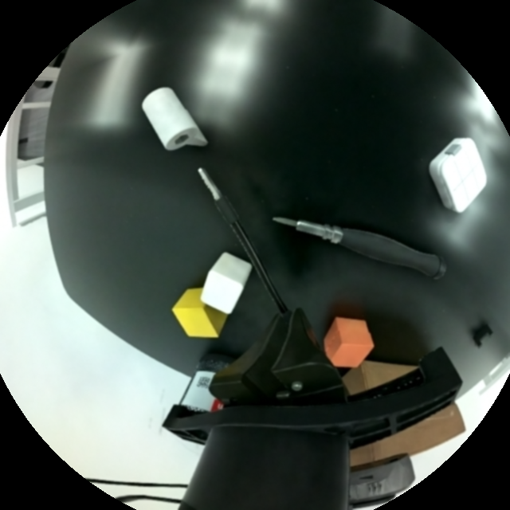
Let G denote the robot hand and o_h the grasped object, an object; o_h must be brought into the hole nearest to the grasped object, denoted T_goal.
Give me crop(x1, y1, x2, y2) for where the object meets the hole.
crop(140, 100, 240, 200)
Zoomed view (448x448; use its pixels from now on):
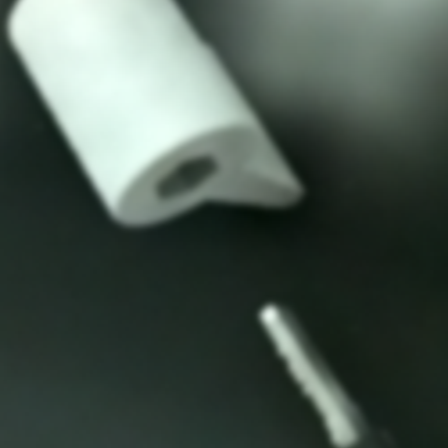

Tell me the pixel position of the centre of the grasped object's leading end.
(271, 310)

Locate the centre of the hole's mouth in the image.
(188, 176)

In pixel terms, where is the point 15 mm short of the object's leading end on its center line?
(332, 408)

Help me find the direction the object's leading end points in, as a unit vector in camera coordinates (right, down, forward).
[-0.50, -0.81, -0.30]

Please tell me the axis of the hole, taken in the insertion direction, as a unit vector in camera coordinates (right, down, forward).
[-0.50, -0.81, -0.30]

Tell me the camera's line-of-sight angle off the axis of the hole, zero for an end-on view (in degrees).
67 deg

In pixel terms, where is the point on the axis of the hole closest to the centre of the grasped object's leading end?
(269, 307)

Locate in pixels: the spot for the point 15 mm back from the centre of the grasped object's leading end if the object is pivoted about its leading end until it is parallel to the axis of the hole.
(332, 408)

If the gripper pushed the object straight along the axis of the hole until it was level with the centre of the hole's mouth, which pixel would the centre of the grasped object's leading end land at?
(191, 180)

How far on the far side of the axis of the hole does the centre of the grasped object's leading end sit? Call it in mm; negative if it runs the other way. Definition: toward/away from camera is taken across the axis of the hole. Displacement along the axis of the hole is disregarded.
1.8

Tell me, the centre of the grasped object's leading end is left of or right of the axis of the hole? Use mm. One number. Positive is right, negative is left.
0.1
